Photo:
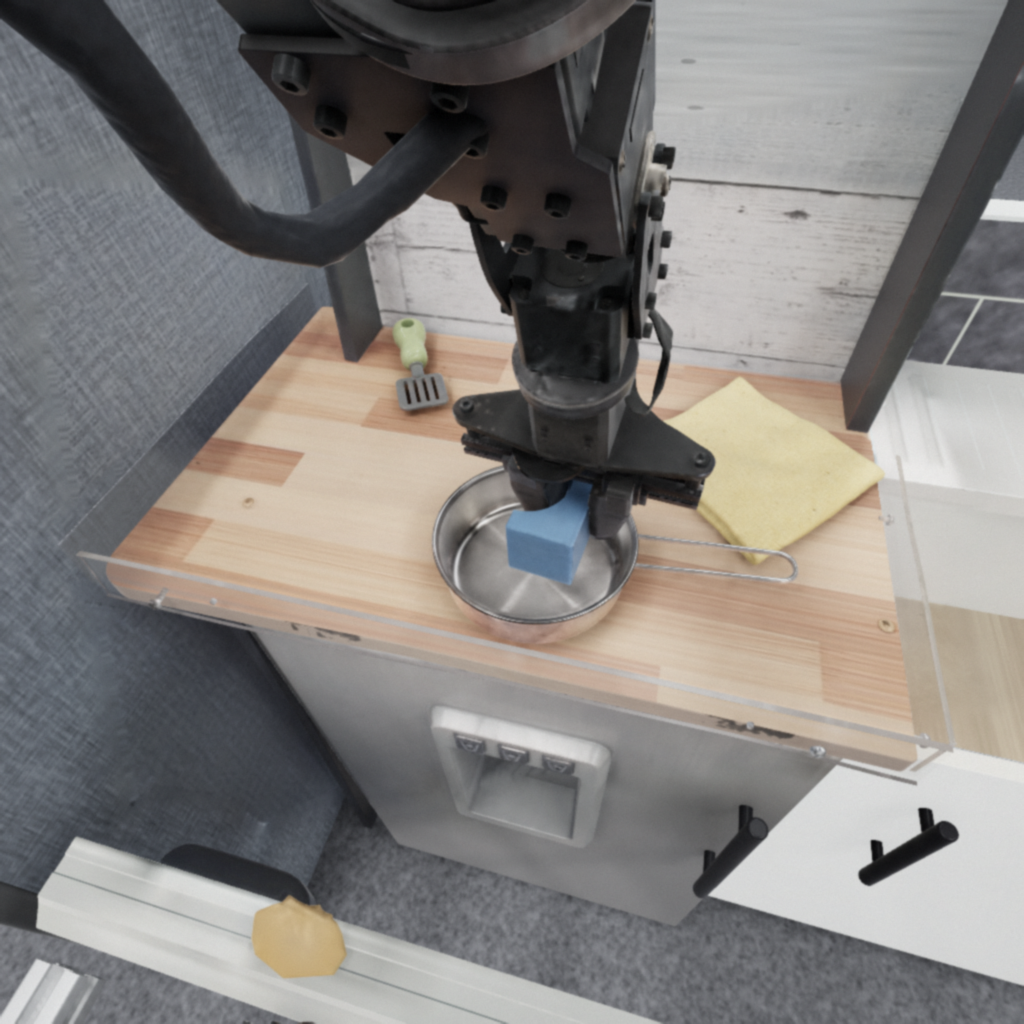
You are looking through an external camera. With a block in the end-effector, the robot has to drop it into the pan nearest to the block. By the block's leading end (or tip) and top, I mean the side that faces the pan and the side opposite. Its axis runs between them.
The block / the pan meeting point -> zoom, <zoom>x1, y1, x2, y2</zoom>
<zoom>310, 320, 750, 760</zoom>
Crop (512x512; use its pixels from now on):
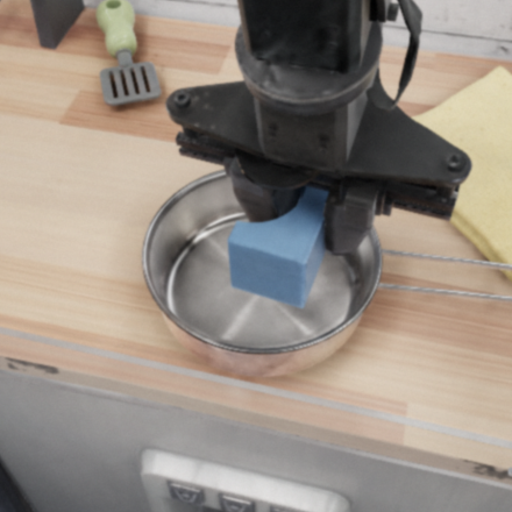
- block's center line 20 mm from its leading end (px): [292, 207]
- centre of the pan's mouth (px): [261, 248]
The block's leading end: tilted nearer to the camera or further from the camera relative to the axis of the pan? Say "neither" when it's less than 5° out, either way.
neither
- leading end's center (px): [291, 239]
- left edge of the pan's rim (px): [147, 246]
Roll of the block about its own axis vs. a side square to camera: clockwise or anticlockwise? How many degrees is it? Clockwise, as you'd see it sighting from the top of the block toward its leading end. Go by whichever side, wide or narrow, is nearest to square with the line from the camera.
17° clockwise
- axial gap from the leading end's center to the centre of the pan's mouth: 4 mm
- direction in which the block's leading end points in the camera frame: [0.04, 0.63, 0.78]
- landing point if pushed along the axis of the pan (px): [291, 245]
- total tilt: 2°
